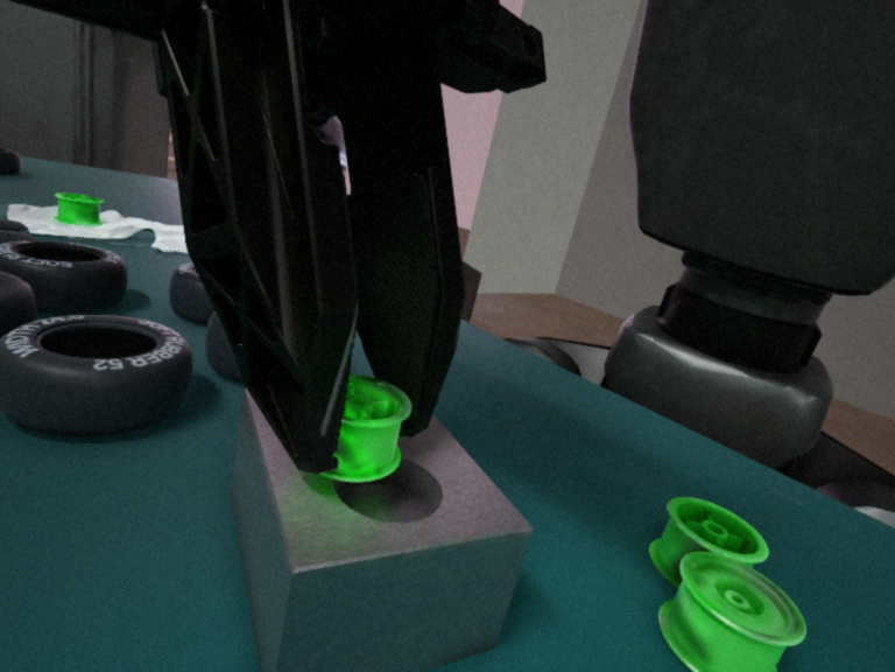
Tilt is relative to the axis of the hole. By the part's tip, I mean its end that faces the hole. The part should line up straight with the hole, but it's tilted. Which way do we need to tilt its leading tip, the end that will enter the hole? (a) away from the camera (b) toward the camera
b
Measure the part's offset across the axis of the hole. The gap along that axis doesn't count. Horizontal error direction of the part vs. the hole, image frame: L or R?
L
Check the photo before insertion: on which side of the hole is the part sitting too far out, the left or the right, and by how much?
The left, 9 mm
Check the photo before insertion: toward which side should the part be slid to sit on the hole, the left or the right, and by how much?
The right, 9 mm
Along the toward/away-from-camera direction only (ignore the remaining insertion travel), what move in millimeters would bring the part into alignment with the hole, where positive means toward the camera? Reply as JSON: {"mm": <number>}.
{"mm": 4}
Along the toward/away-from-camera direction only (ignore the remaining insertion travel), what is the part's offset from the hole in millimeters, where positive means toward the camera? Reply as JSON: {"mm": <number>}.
{"mm": -4}
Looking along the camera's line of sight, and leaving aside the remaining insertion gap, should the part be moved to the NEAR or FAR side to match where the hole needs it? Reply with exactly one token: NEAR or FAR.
NEAR
